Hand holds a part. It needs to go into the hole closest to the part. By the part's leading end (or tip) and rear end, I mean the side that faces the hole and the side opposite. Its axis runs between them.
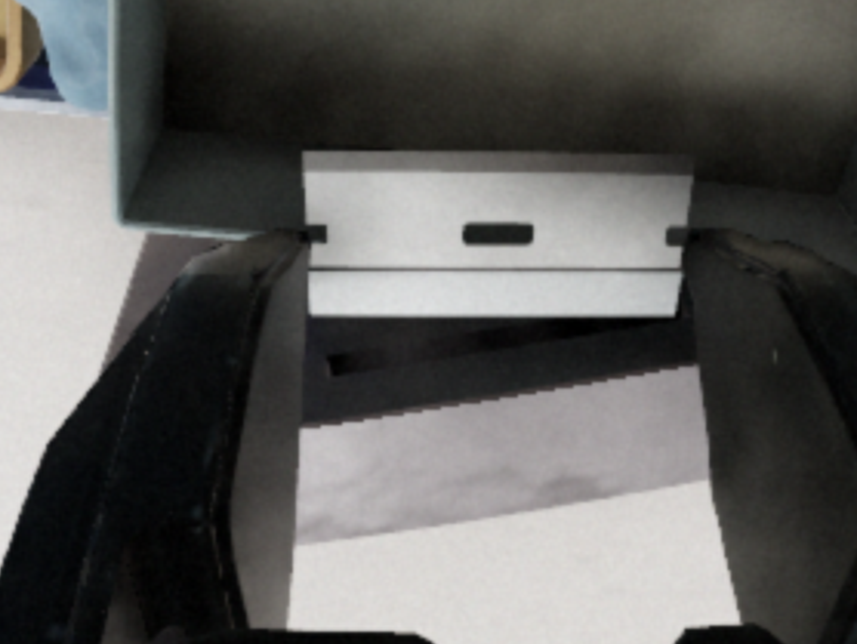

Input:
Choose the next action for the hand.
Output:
Tilt the part's rear end 9° left, pivoting on its leading end. Roll it 3° counterclockwise, as seen from its rear end. Move the part 5 mm away from the camera. Then slide it straight in.

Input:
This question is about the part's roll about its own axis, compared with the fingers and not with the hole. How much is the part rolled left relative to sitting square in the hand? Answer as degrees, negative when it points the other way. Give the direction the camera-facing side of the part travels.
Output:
0

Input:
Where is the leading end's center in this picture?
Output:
[494, 315]

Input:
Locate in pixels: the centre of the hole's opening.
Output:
[506, 337]

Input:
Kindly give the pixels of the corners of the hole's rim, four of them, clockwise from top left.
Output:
[326, 355], [680, 297], [689, 317], [325, 377]

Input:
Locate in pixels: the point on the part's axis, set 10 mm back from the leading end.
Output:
[498, 235]

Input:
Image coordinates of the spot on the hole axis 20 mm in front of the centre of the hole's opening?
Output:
[483, 184]

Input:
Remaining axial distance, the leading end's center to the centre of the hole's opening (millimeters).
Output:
7 mm

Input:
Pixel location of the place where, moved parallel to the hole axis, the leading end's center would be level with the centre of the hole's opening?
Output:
[502, 367]
